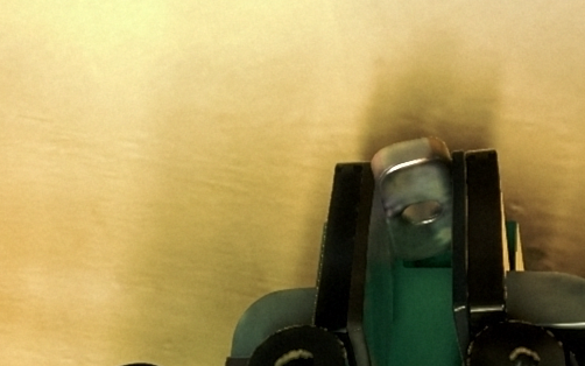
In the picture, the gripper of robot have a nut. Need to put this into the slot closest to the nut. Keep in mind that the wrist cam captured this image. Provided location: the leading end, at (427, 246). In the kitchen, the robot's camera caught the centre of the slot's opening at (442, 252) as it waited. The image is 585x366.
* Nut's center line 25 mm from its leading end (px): (409, 153)
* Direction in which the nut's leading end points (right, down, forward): [0.12, 0.63, 0.77]
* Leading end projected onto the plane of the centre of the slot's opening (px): (430, 256)
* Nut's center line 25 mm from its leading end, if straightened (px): (405, 165)
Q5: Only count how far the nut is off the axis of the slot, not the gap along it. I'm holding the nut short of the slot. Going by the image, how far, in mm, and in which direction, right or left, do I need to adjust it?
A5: 2.2 mm, right
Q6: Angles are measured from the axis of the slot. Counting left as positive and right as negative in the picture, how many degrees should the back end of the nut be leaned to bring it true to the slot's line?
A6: 2°
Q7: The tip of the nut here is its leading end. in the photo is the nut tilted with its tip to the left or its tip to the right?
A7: left
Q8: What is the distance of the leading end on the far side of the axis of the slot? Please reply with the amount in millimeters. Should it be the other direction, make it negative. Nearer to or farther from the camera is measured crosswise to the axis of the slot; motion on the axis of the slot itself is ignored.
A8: -0.2
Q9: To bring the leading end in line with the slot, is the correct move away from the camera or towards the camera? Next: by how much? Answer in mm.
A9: Away, 0.2 mm
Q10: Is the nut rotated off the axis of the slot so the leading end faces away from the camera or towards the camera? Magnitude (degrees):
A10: Towards, 4°
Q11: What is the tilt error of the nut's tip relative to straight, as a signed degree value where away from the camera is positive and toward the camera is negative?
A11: -4°
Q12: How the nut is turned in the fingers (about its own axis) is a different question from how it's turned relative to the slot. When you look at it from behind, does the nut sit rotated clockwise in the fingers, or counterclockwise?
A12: counterclockwise
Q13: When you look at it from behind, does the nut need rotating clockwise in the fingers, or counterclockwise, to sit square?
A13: clockwise
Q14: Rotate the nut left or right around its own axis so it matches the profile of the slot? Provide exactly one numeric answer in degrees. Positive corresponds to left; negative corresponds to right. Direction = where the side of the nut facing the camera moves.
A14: +18
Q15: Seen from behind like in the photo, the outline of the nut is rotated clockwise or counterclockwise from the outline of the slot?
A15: counterclockwise
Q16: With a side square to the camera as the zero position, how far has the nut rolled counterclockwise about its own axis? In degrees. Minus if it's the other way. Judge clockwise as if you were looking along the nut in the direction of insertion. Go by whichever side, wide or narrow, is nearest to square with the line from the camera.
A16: +4
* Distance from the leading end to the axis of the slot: 2.2 mm
